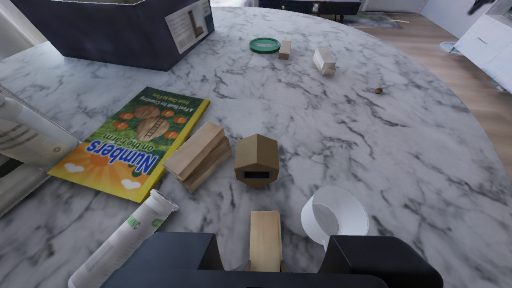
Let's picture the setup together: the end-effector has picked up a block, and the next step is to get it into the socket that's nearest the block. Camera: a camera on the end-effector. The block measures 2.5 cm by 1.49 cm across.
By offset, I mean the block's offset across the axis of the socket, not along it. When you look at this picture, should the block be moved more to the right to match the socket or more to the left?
left
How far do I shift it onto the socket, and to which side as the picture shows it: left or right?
8.5 mm to the left
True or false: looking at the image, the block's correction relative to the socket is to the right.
False
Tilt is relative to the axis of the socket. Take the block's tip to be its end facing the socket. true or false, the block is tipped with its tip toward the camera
true
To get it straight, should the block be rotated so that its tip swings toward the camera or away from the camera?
Away from the camera
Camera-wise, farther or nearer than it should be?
Farther
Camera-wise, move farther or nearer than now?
Nearer
